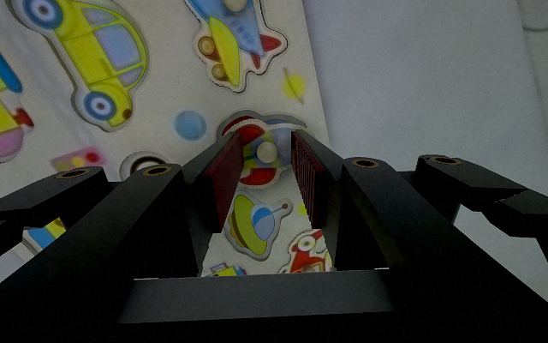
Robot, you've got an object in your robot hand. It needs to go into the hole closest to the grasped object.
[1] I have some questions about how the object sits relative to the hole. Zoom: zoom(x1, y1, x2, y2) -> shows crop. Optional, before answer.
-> zoom(190, 70, 360, 240)
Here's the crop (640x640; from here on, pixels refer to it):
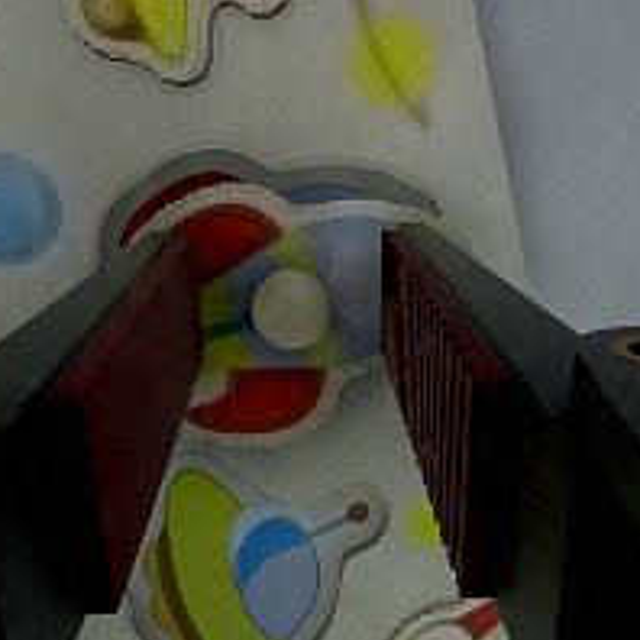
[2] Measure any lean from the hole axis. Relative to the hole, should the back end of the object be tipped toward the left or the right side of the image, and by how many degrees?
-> Toward the right side, 9.2 degrees
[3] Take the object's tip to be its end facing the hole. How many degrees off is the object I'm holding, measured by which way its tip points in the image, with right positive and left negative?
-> 9.2°
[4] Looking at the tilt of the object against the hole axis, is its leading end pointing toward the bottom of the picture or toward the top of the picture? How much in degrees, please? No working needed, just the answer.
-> 6.8° down
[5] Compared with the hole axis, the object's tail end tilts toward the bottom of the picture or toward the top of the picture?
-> Up
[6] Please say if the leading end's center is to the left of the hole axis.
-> No
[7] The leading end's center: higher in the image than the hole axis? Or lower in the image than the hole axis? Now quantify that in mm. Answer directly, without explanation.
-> 5.2 mm lower
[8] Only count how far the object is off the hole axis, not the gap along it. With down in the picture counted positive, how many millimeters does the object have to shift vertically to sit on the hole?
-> -5.2 mm
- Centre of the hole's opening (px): [254, 275]
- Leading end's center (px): [275, 309]
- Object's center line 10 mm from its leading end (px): [273, 316]
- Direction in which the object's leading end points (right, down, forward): [-0.02, -0.21, 0.98]
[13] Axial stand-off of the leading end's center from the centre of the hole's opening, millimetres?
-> Hard to tell from nearly end-on: roughly 0 to 14 mm. A look from the side would settle it.
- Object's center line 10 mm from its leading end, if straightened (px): [283, 323]
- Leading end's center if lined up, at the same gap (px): [258, 282]
